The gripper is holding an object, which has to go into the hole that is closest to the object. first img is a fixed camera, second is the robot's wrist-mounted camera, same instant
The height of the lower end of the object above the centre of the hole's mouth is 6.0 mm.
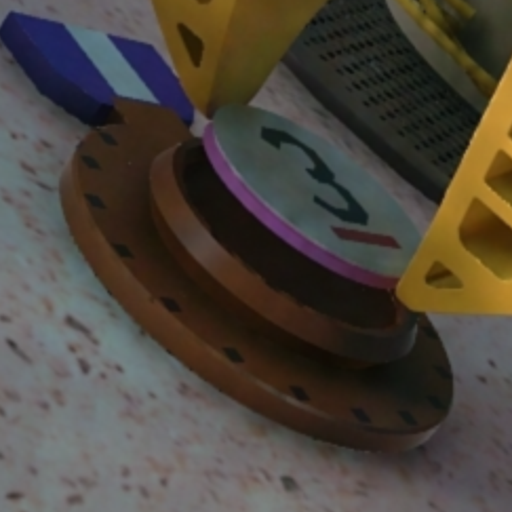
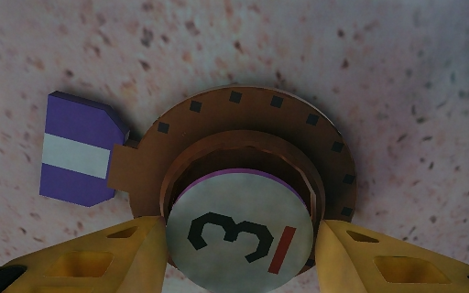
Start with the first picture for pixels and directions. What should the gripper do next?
Move the object 1 mm to the right and 2 mm further from the camera. Then slide it straight in.
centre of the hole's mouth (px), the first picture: (298, 234)
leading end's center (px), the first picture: (309, 203)
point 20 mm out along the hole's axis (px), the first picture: (371, 137)
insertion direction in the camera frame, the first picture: [-0.57, 0.73, 0.38]
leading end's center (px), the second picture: (239, 232)
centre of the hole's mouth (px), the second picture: (242, 214)
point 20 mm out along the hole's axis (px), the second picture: (242, 260)
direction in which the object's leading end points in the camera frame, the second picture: [0.02, -0.37, 0.93]
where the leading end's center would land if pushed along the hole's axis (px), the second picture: (239, 220)
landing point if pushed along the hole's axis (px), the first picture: (288, 232)
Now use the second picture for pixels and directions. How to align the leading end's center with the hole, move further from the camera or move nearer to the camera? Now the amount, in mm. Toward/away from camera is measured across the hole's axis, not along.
nearer, 2 mm
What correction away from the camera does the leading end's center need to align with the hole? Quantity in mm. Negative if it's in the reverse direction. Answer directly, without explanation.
-2
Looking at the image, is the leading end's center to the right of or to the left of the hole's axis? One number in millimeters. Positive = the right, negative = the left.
-1
